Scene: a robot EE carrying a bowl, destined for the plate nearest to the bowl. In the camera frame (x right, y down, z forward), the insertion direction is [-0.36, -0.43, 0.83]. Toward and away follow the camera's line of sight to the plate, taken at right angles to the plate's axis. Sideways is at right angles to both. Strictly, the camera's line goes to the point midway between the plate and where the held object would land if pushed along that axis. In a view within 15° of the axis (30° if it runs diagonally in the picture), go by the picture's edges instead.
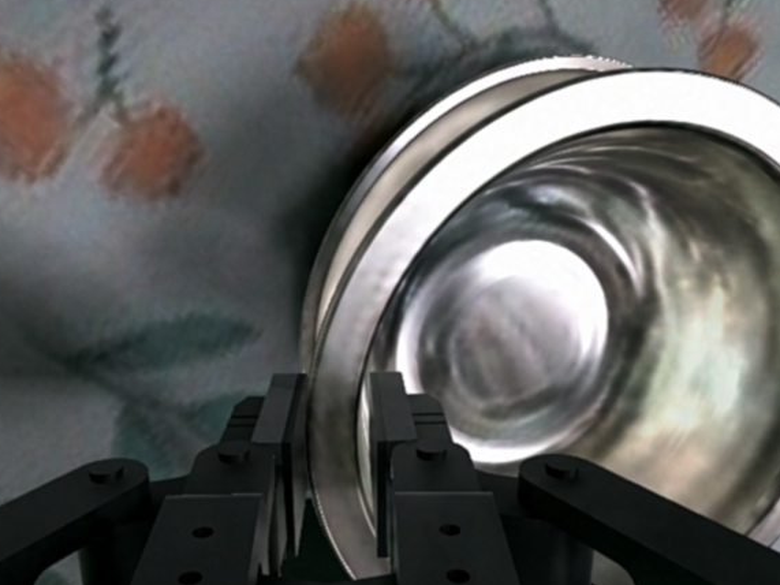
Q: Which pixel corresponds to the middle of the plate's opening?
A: (532, 319)

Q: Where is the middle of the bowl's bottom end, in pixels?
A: (513, 343)

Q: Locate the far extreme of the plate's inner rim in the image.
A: (656, 403)

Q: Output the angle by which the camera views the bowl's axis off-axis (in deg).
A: 33 deg

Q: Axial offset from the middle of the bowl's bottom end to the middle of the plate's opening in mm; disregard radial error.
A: 11.3 mm

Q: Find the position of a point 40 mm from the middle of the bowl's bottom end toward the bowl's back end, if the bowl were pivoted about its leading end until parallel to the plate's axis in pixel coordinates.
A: (614, 412)

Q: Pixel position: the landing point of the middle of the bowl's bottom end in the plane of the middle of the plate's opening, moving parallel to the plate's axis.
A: (491, 327)

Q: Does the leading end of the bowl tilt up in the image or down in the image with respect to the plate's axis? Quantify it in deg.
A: Down, 1 deg

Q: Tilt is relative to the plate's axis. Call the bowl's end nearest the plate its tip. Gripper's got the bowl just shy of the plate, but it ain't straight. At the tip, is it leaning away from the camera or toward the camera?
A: Away

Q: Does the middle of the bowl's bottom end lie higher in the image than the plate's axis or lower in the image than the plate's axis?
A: Lower

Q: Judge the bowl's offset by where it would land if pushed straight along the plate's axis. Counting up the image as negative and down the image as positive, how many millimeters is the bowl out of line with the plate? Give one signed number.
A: +8.0 mm

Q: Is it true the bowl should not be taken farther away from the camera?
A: No

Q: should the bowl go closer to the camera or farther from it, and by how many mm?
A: farther from the camera, 10.9 mm
